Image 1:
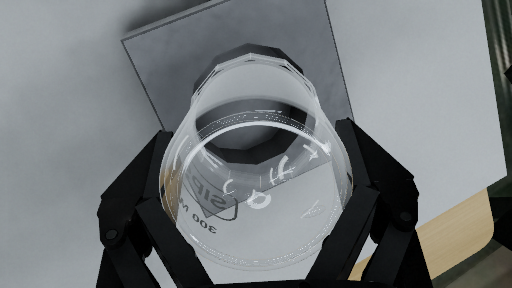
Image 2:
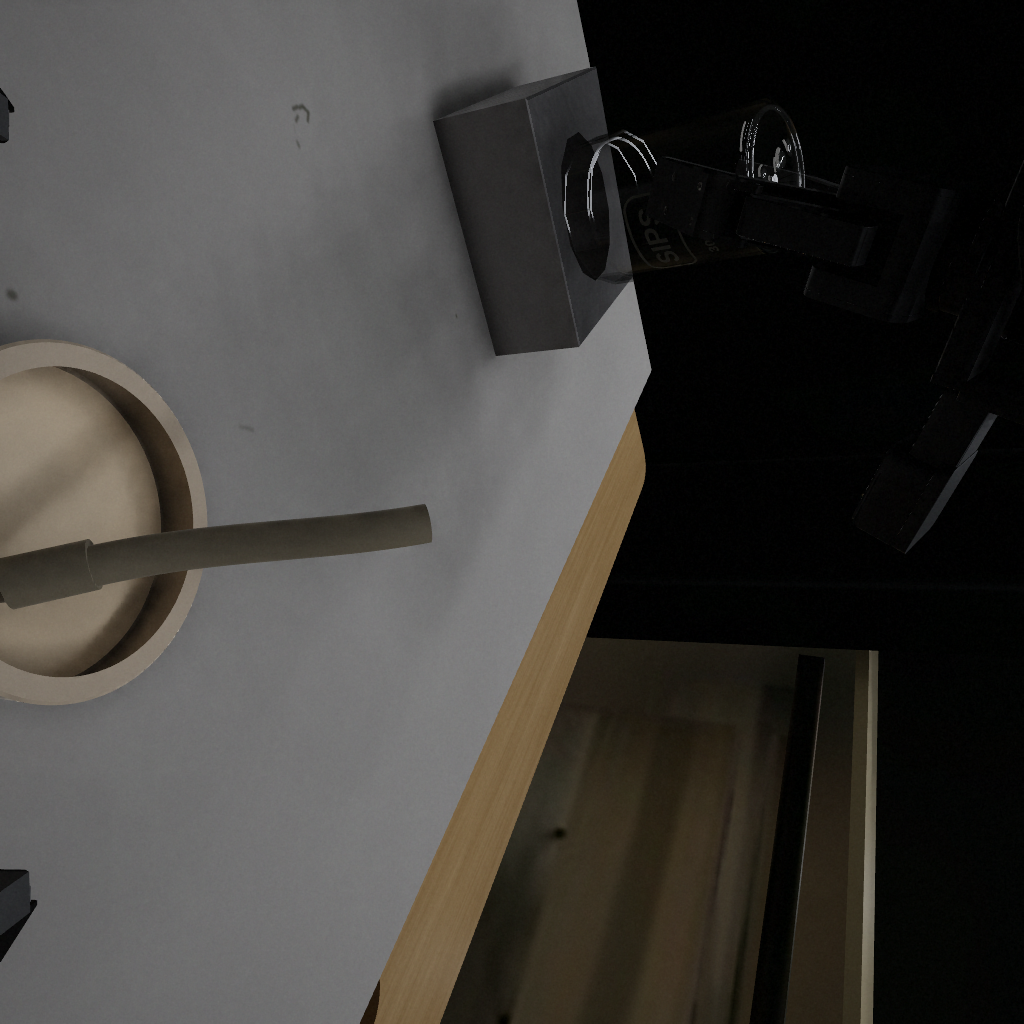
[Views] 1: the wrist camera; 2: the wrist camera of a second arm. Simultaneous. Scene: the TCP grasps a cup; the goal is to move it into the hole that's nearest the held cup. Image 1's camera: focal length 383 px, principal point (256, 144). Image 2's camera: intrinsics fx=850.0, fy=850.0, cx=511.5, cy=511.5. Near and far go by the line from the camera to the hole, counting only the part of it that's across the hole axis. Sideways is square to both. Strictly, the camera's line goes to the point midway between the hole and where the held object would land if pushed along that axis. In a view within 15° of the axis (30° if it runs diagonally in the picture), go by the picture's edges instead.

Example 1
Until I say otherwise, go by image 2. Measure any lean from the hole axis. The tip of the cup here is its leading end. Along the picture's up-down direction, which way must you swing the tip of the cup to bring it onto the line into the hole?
Upward
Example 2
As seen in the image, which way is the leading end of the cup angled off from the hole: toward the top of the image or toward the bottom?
bottom
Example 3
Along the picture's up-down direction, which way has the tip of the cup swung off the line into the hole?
Downward
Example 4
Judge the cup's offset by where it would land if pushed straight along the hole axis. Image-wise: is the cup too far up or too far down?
Too far down
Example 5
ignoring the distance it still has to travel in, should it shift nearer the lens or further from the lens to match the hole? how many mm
further from the lens, 1.6 mm
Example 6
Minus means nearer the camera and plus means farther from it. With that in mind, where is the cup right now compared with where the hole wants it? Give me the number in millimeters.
-1.6 mm
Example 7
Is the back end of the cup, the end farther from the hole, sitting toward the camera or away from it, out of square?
Toward the camera
